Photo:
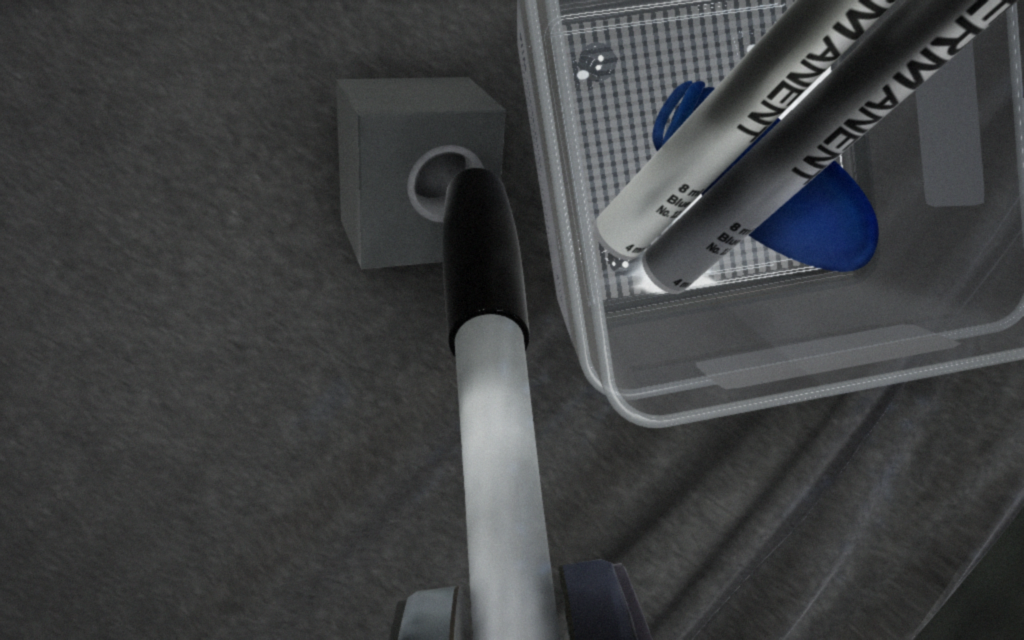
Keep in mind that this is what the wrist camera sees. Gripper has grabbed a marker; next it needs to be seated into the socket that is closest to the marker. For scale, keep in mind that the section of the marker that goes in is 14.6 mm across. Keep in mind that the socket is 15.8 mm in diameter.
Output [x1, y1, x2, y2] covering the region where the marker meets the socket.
[360, 20, 680, 340]
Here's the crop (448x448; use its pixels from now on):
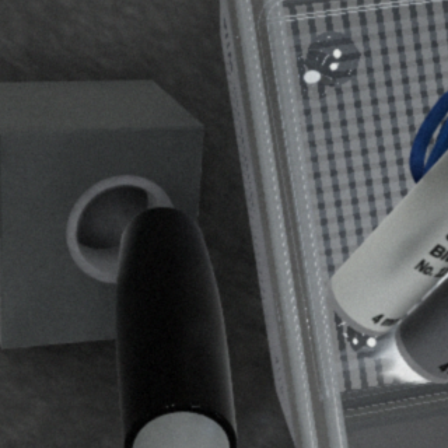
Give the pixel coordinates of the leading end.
(161, 240)
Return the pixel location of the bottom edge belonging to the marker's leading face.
(162, 275)
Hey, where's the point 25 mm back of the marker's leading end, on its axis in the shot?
(169, 328)
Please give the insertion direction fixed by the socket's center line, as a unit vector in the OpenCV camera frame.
[-0.33, -0.49, 0.81]
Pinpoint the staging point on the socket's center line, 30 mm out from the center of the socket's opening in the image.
(176, 303)
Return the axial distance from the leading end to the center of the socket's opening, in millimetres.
12.7
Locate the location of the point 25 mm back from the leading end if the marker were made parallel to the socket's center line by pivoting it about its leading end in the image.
(213, 304)
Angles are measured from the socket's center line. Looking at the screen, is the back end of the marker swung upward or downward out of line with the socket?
downward
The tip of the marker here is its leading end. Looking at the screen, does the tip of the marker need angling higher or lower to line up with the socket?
Lower
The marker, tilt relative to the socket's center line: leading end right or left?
right
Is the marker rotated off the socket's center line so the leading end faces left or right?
right
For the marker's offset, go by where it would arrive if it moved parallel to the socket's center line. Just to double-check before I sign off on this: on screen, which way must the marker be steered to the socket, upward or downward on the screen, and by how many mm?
Downward, 2.8 mm
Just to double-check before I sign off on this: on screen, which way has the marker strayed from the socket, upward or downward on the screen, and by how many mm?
Upward, 2.8 mm
